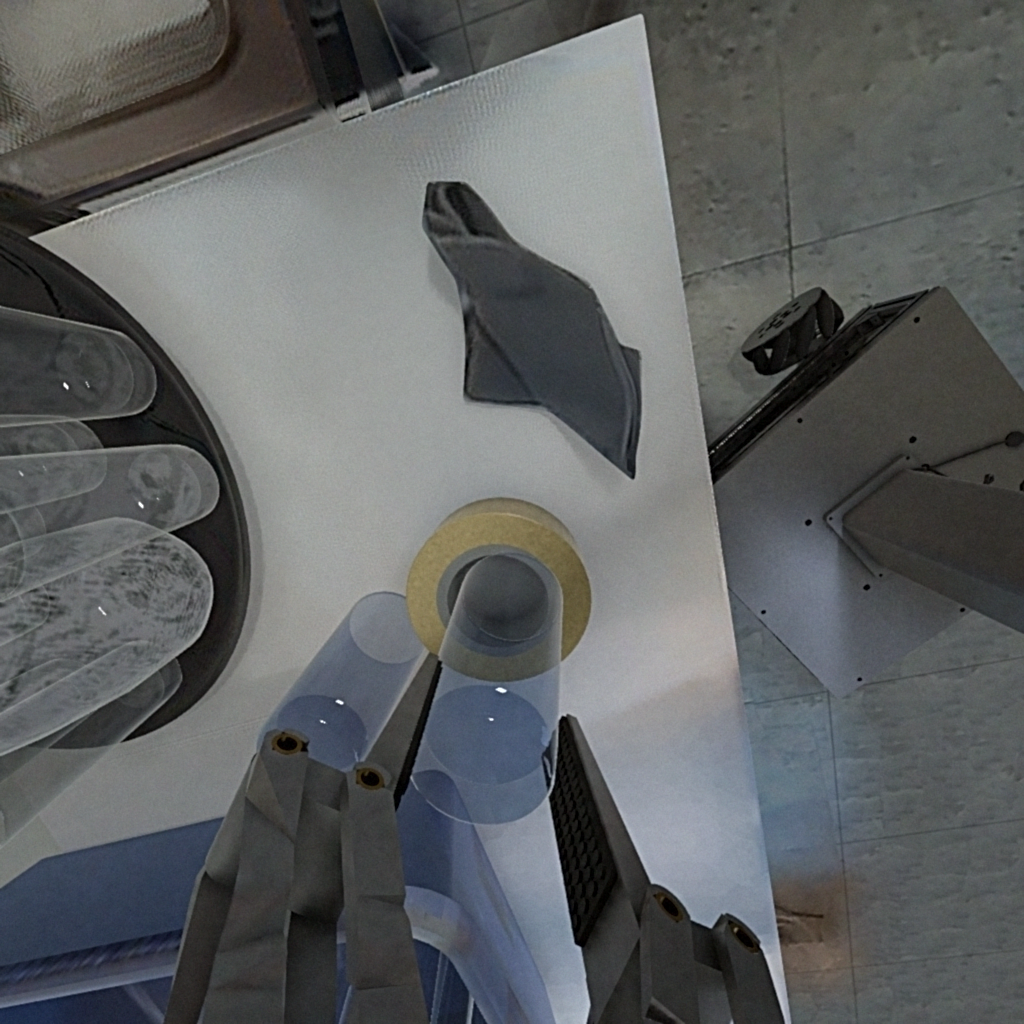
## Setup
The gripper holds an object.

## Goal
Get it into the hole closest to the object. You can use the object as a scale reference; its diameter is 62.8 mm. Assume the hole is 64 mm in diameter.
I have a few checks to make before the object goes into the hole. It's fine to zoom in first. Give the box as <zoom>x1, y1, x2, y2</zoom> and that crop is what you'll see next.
<zoom>270, 450, 700, 880</zoom>
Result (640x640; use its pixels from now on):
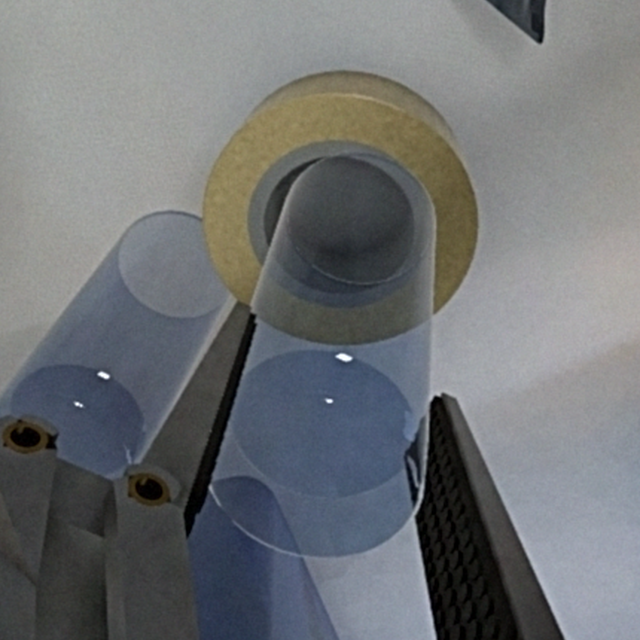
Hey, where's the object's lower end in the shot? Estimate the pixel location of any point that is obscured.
(359, 220)
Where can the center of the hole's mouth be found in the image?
(338, 227)
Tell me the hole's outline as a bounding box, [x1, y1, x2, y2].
[263, 156, 414, 293]
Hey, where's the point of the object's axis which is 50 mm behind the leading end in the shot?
(345, 294)
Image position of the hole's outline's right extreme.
(413, 238)
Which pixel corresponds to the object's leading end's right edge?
(434, 232)
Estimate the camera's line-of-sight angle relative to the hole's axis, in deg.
28 degrees
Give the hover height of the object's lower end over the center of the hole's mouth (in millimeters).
4 mm
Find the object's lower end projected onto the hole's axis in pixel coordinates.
(338, 231)
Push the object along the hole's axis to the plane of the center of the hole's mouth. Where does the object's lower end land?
(360, 215)
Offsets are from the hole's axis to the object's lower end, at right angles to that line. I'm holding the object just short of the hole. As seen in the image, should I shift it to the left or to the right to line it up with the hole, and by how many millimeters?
To the left, 8 mm
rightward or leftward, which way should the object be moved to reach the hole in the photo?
leftward
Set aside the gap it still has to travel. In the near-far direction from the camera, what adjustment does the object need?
Move it farther from the camera.
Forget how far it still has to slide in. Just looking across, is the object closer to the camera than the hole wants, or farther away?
closer
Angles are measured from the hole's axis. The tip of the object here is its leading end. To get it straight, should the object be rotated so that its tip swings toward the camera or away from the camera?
Away from the camera
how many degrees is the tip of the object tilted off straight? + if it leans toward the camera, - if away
+4°
